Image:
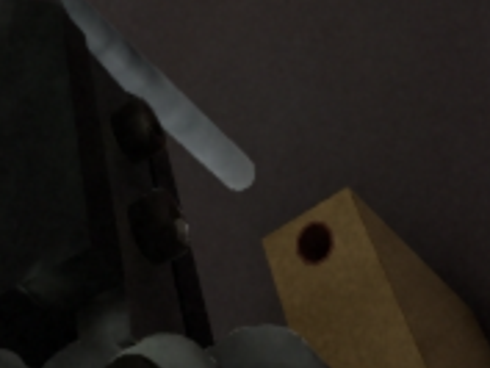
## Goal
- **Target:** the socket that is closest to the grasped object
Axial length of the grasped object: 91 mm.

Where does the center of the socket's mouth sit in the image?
(314, 242)
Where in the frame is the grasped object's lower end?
(241, 174)
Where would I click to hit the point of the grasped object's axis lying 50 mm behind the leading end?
(100, 42)
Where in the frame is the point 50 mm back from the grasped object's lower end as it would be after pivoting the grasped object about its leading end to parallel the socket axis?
(71, 15)
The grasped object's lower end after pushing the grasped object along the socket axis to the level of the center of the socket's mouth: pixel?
(299, 229)
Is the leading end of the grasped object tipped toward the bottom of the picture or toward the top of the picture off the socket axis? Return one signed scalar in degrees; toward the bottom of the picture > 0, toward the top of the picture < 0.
0
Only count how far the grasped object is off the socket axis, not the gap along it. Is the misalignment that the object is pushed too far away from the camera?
Yes
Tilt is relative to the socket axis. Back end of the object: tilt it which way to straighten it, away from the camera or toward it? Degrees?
Away from the camera, 11°
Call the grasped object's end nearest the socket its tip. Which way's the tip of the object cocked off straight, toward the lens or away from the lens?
Away
